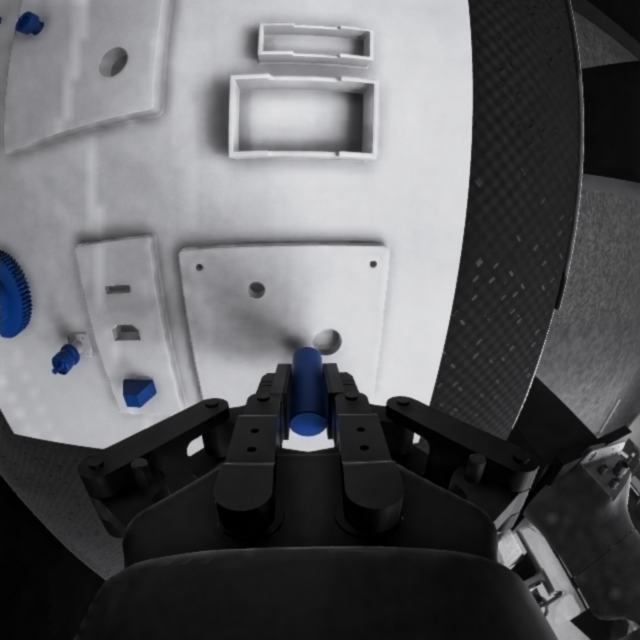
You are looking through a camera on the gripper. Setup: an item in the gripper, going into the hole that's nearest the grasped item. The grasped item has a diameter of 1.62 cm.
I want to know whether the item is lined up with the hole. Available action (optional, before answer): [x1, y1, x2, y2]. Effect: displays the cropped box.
[240, 300, 370, 430]
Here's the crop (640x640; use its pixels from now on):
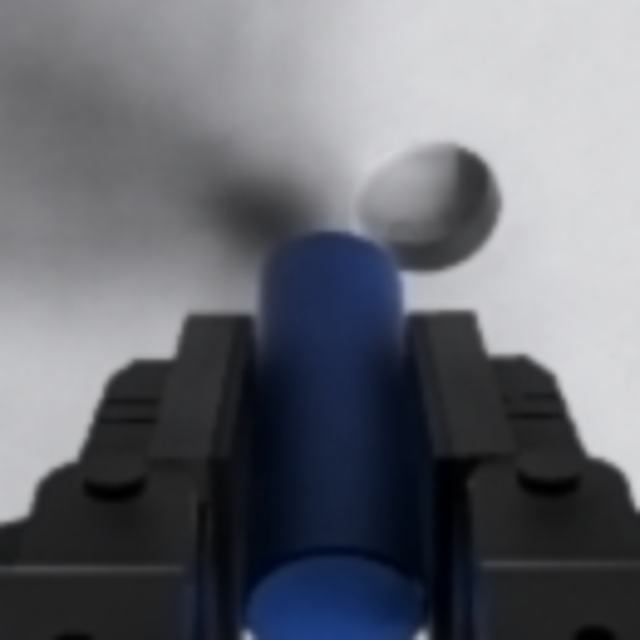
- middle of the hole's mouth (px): [426, 209]
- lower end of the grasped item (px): [330, 289]
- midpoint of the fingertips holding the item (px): [332, 429]
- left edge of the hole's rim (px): [352, 224]
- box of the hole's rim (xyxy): [351, 142, 499, 272]
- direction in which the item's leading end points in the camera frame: [-0.04, -0.48, 0.88]
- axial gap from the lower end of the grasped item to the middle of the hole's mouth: 9 mm
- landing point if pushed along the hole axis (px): [324, 248]
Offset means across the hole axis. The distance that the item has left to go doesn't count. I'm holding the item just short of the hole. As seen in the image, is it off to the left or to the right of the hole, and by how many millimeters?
To the left, 12 mm
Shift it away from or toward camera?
Toward
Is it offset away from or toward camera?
Away
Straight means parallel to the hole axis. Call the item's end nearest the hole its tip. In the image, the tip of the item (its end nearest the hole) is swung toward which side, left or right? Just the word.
right
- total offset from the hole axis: 13 mm
